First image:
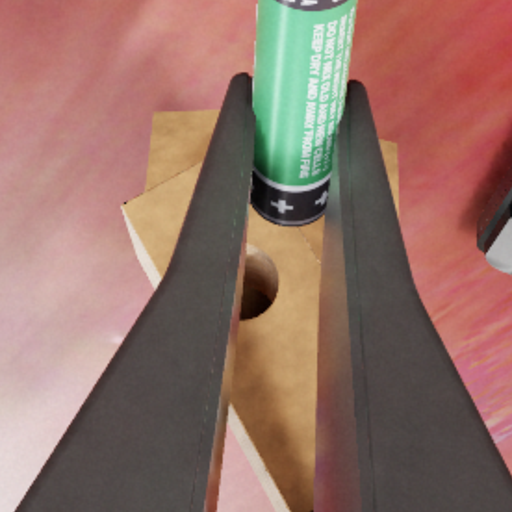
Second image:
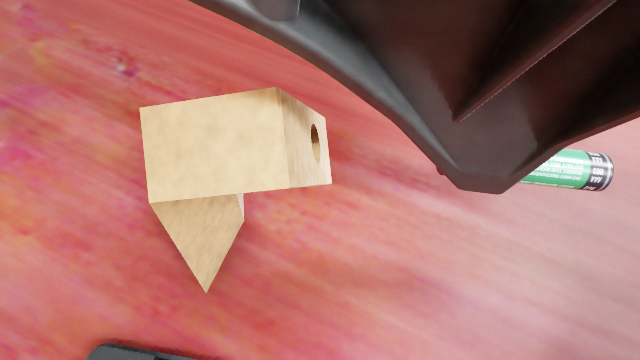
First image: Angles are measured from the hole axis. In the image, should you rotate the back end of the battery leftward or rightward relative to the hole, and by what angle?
Leftward, 2°

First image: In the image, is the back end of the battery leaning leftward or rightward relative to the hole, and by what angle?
Rightward, 2°

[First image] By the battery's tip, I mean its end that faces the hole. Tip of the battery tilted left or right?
Left

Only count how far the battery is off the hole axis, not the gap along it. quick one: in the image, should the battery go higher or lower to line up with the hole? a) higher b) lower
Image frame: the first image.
b

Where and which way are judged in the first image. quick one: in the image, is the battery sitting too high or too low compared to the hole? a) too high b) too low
a

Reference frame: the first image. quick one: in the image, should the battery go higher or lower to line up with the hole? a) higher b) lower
b

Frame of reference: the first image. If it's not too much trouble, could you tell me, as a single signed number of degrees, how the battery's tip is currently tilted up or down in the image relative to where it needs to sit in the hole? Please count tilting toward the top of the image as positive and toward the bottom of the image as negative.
-20°

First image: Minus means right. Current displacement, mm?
-6.3 mm

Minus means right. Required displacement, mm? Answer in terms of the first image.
6.3 mm
